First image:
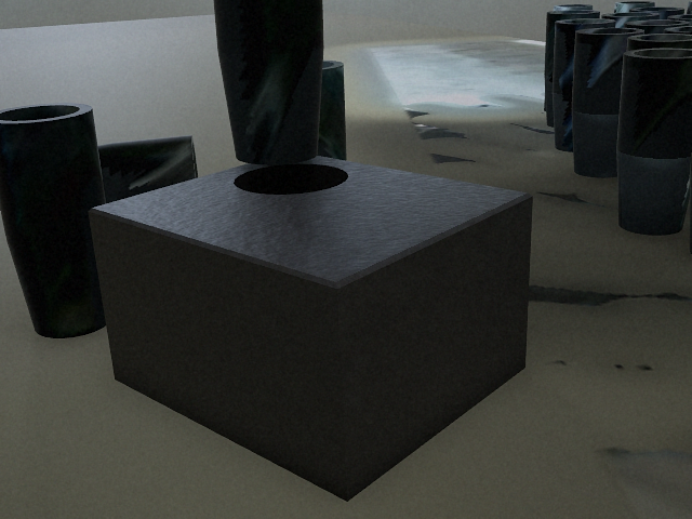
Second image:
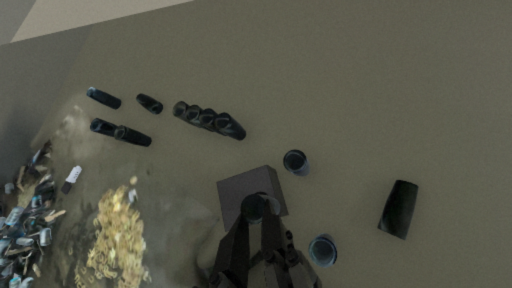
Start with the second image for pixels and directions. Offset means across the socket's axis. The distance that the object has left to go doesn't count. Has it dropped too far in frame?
Yes
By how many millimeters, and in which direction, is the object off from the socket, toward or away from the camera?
13.2 mm toward the camera
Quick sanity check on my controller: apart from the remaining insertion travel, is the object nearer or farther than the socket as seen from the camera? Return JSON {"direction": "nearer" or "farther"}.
{"direction": "nearer"}
